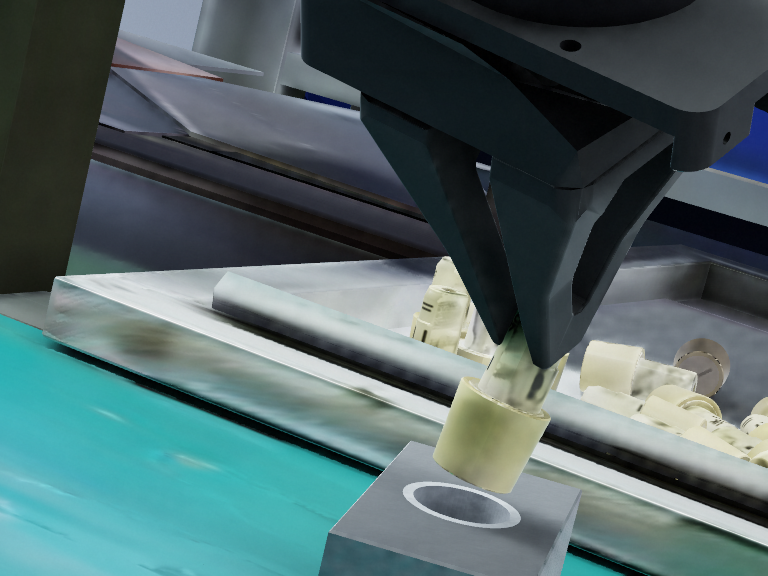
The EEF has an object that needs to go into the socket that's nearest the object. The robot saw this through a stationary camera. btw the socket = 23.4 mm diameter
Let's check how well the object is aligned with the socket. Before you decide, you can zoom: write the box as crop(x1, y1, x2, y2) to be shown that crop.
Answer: crop(290, 256, 610, 576)
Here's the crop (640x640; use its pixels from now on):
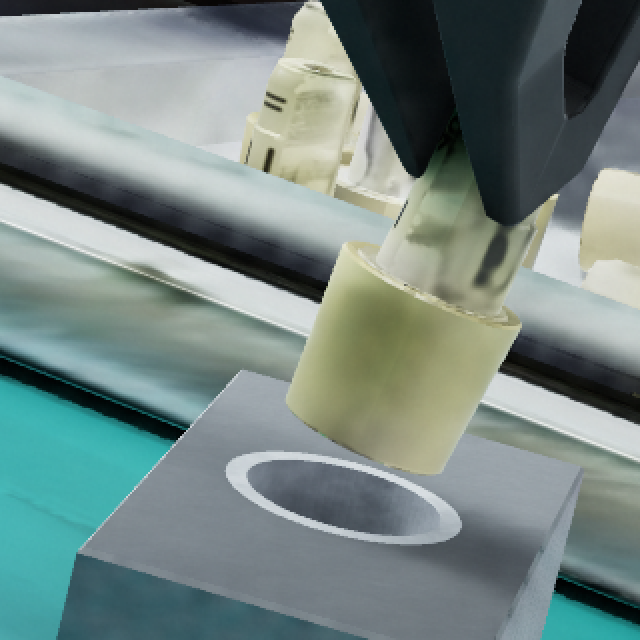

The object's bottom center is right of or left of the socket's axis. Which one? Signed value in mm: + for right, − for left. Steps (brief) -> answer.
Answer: Bottom at (362, 436), socket at (343, 496)
Gap along the axis ≈ 8.5 mm
Pushed straight in, it lands at (345, 506)
Its miss has a component of 4.0 px right
Scale that way ≈ 8.74 px/mm
Offset = 4.0 / 8.74 = 0.5 mm
So: +0.5

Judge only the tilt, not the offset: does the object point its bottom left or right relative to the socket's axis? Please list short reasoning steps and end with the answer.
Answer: Bottom at (362, 436)
30 mm back along its center line: (471, 200)
If it were straight, that would be at (424, 187)
The difference has a component of 49.0 px right
At about 8.91 px/mm, that's 49.0 / 8.91 = 5.5 mm
Its back end leans asin(5.5 / 30) = 11° that way, so its bottom points left
So: Left

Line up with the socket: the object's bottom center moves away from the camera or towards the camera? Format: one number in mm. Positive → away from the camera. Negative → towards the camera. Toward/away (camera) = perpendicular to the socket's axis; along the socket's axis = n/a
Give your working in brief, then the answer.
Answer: Bottom at (362, 436), socket at (343, 496)
Gap along the axis ≈ 8.5 mm
Pushed straight in, it lands at (345, 506)
Its miss has a component of 8.5 px towards the camera
Scale that way ≈ 2.61 px/mm
Offset = 8.5 / 2.61 = 3.3 mm
So: +3.3

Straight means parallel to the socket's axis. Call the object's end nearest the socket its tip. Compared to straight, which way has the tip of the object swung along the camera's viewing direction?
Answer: Toward the camera
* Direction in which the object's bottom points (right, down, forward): [-0.40, 0.90, 0.14]
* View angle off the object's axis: 78°
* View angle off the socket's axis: 73°
